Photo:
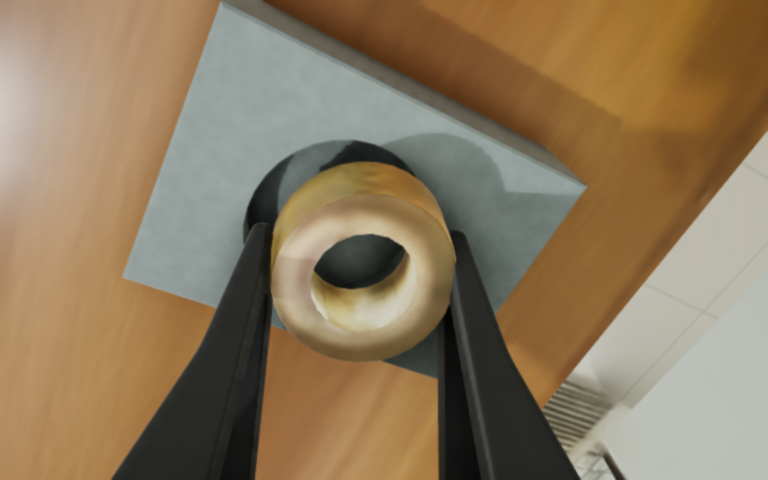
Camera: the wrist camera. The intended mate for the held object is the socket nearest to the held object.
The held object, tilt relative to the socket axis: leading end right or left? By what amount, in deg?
right, 4 degrees

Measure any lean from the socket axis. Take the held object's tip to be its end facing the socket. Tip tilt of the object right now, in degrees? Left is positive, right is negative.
-4°

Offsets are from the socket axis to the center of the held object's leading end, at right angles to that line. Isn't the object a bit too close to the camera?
No

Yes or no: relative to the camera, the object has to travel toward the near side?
Yes

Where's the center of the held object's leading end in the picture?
(356, 246)

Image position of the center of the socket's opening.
(335, 230)

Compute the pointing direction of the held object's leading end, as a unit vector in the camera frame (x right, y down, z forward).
[-0.04, -0.49, 0.87]

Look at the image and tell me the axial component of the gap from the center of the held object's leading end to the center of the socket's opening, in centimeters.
0.34 cm

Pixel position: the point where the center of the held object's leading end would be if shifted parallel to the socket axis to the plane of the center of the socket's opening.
(355, 239)

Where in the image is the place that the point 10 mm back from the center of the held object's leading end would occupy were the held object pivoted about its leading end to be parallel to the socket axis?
(359, 267)
